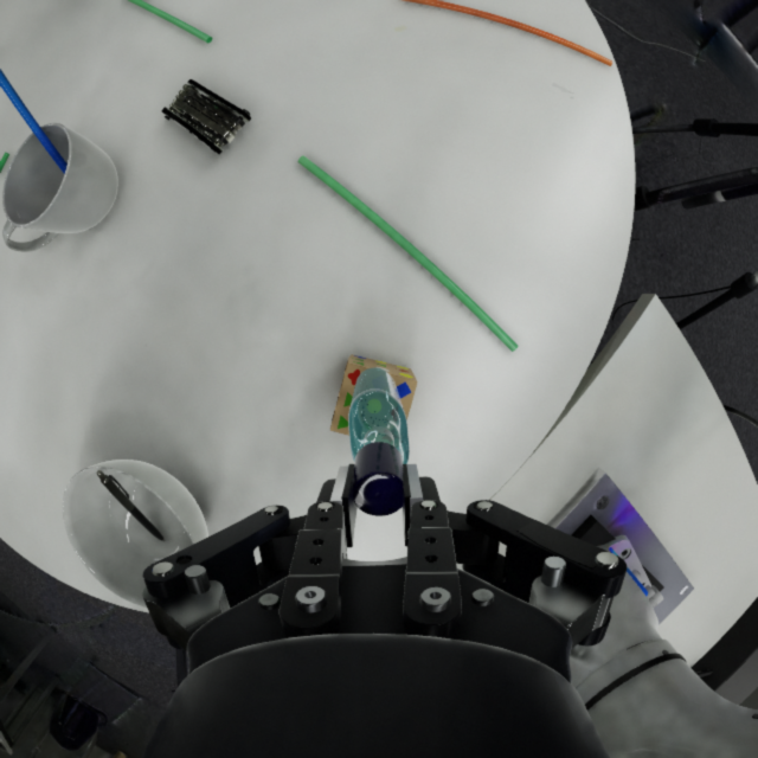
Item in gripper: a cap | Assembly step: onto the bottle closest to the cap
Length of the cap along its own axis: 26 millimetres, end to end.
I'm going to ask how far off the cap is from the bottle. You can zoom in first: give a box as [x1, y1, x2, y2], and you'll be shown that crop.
[300, 370, 440, 510]
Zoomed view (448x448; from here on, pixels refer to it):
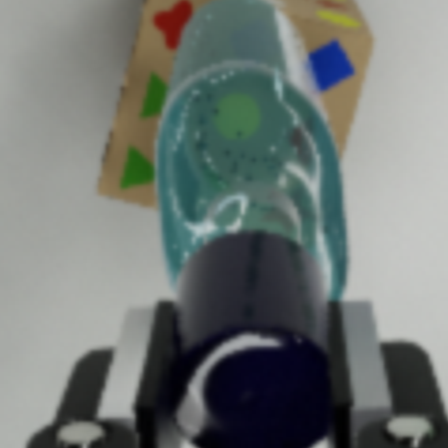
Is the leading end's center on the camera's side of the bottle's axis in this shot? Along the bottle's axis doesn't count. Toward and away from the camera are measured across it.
no
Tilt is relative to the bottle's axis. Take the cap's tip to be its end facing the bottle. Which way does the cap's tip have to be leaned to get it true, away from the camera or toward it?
Away
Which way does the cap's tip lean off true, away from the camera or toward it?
Toward
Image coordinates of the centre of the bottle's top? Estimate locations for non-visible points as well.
(249,226)
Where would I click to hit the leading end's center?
(251,294)
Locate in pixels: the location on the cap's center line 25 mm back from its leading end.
(255,395)
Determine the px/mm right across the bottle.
6.3
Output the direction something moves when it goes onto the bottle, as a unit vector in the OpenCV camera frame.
[-0.02, -0.18, 0.98]
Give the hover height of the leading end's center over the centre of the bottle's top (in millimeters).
17 mm
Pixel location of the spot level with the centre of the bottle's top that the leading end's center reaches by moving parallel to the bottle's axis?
(248,255)
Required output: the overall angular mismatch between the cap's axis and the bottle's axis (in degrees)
9°
